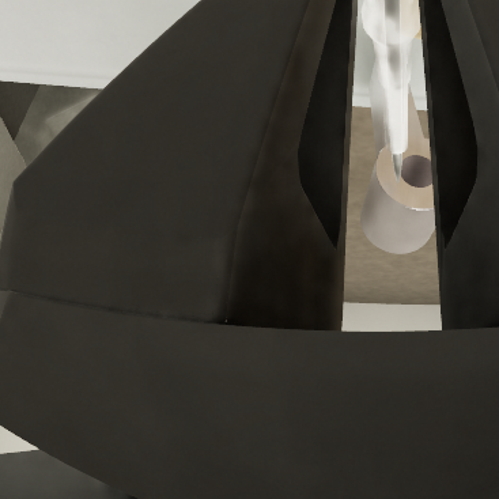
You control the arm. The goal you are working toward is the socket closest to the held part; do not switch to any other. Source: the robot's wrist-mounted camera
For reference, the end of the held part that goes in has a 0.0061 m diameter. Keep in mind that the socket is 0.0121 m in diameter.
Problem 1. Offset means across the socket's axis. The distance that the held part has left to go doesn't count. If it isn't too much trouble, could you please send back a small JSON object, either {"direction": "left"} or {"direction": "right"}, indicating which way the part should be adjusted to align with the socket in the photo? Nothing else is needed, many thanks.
{"direction": "right"}
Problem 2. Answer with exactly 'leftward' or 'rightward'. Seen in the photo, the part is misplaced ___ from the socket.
leftward
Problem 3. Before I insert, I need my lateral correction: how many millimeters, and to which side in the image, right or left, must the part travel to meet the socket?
5.1 mm, right
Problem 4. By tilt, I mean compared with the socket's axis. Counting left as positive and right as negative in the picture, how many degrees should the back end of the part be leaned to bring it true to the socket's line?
-11°
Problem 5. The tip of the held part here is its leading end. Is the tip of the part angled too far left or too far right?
Too far right
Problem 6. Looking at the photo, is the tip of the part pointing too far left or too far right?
It's pointing too far right.
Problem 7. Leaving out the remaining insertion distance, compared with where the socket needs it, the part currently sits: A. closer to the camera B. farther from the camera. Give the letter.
A
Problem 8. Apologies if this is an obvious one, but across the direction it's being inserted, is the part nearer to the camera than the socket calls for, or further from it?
nearer
